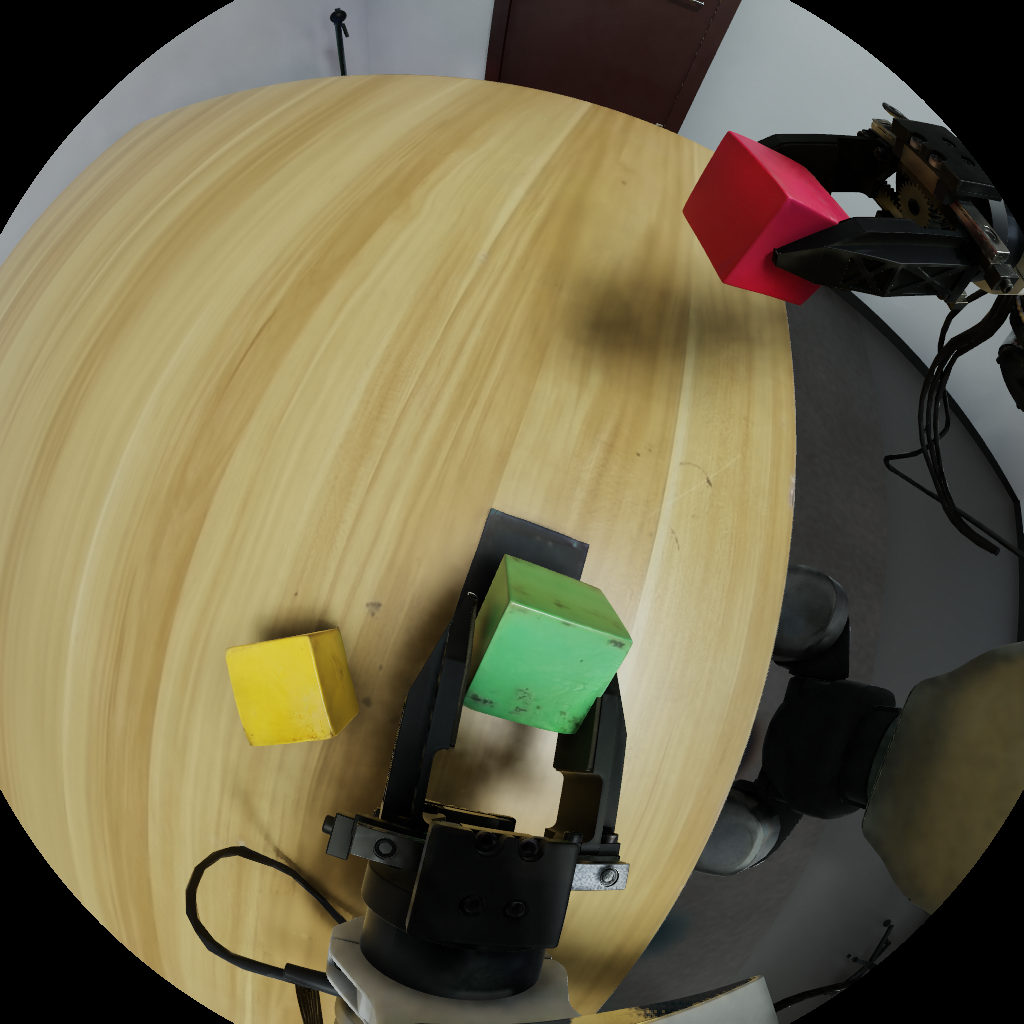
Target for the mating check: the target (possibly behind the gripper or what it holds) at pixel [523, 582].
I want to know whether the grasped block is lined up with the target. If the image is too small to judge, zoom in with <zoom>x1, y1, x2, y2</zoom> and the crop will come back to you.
<zoom>360, 470, 730, 840</zoom>
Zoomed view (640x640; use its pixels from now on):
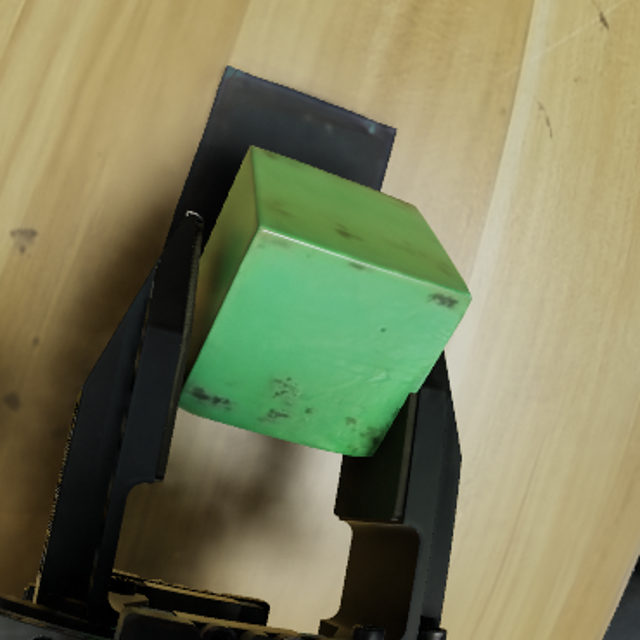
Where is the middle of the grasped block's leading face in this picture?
(299, 253)
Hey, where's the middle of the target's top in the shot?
(282, 194)
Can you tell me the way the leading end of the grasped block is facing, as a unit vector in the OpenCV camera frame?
[-0.05, -0.22, 0.97]
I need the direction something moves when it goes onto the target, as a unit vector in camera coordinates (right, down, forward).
[-0.12, 0.22, 0.97]
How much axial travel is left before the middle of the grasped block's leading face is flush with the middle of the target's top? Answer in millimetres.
Can't tell exactly when looking along the axis: probably 13 to 32 mm. A look from the side would settle it.
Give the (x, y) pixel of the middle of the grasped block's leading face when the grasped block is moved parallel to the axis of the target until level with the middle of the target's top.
(281, 250)
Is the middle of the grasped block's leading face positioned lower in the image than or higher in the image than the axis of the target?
Lower
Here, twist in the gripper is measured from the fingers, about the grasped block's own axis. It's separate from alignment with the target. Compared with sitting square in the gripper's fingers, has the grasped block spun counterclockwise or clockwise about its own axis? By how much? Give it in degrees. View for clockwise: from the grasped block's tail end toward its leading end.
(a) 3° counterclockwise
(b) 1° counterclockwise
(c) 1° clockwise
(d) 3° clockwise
d
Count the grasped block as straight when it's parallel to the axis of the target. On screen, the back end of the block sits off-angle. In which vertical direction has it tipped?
Down
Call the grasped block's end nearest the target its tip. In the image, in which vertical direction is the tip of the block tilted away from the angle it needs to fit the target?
Up
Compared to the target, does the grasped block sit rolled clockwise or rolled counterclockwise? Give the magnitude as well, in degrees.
Clockwise, 3°
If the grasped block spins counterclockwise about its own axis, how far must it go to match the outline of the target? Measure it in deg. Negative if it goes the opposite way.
3
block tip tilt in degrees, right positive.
3
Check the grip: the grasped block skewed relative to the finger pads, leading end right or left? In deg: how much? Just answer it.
0°
